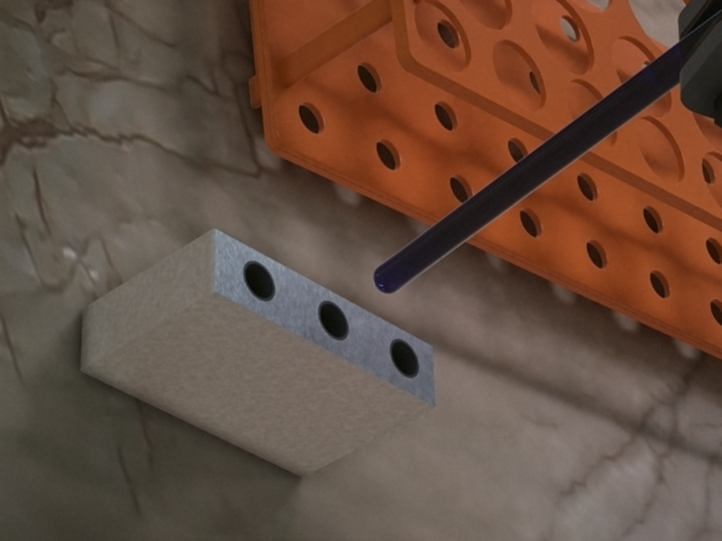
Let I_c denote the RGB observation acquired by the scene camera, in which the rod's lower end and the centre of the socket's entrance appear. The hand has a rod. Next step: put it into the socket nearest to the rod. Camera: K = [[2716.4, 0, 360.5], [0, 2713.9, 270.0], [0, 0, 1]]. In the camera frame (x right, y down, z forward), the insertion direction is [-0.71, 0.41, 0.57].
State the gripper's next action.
Tilt the rod's back end 5 deg down in the image and 6 deg farther from the camera, pivoting on its leading end. Move the rod 2 mm down in the image and 1 mm closer to the camera. Then guide it straight in.
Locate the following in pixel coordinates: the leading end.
(379, 285)
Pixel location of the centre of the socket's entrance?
(333, 320)
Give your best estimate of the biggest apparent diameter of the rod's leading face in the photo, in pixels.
28
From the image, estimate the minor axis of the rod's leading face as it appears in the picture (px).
18
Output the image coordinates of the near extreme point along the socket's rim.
(323, 326)
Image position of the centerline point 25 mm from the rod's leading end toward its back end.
(458, 226)
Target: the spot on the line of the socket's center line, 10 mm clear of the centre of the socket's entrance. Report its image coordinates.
(368, 300)
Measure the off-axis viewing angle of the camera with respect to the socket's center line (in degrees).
54
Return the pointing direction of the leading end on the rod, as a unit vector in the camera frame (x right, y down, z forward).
[-0.61, 0.46, 0.65]
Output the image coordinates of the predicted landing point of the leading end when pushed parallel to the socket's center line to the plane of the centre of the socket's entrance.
(333, 311)
